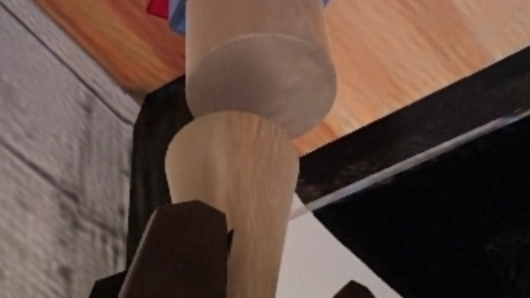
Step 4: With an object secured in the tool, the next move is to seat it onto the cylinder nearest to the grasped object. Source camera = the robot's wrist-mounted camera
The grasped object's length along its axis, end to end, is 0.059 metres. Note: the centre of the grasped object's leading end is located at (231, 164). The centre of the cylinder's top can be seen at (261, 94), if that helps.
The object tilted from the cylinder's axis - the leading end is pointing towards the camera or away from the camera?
Away

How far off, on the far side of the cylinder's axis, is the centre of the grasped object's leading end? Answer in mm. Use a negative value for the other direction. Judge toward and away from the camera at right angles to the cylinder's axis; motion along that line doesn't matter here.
2.6

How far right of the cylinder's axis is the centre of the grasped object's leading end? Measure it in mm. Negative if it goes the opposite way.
-6.4

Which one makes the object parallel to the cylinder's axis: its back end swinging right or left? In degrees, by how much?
Right, 1°
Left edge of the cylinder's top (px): (185, 98)
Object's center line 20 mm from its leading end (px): (231, 237)
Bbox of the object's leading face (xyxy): [165, 109, 298, 215]
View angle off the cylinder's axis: 41°
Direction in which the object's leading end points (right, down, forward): [0.09, -0.53, 0.85]
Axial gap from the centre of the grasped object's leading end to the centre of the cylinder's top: 16.1 mm
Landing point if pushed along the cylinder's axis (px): (228, 105)
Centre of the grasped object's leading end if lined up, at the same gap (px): (266, 152)
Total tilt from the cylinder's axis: 8°
